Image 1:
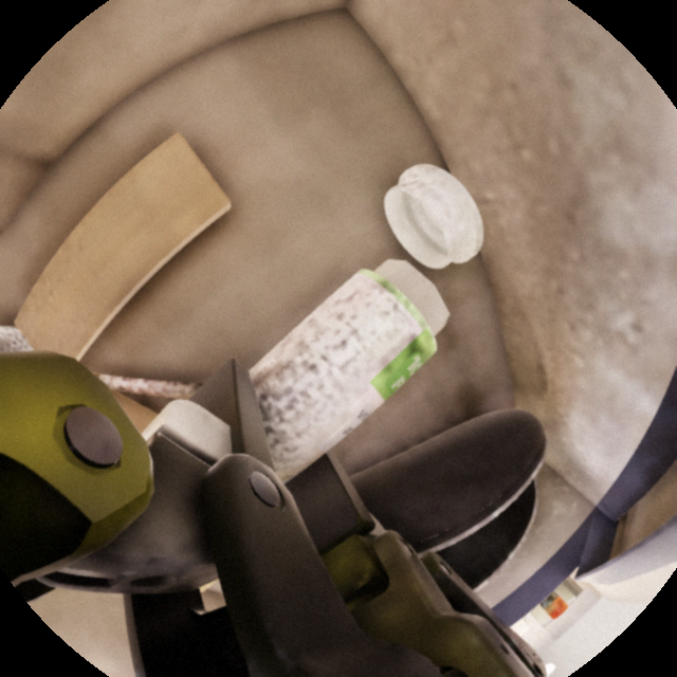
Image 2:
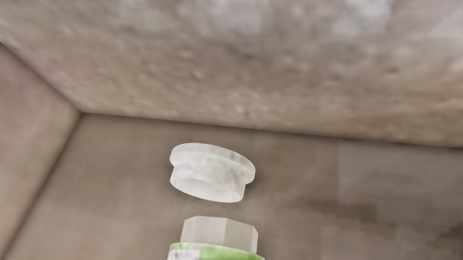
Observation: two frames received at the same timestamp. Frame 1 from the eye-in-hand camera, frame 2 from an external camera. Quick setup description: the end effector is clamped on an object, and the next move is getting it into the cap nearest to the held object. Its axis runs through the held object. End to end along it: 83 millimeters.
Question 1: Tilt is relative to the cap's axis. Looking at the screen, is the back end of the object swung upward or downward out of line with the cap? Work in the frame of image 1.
downward

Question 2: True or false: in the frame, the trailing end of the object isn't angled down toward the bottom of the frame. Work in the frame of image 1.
False

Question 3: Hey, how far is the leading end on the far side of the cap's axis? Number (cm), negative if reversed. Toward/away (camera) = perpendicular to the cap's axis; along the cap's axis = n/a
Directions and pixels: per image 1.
-0.49

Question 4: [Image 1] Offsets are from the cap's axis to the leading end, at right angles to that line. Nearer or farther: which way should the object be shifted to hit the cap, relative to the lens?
Farther
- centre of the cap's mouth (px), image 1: [414, 229]
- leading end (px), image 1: [417, 292]
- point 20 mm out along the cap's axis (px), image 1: [362, 264]
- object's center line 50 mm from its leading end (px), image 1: [277, 418]
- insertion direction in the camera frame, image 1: [0.80, -0.59, 0.05]
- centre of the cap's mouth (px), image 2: [206, 190]
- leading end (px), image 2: [221, 226]
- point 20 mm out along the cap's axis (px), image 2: [192, 245]
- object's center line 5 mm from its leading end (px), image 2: [219, 242]
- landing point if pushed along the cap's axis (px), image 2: [230, 186]
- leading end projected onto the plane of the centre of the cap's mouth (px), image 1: [451, 267]

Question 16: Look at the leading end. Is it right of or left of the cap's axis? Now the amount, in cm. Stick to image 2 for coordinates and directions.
right, 0.81 cm
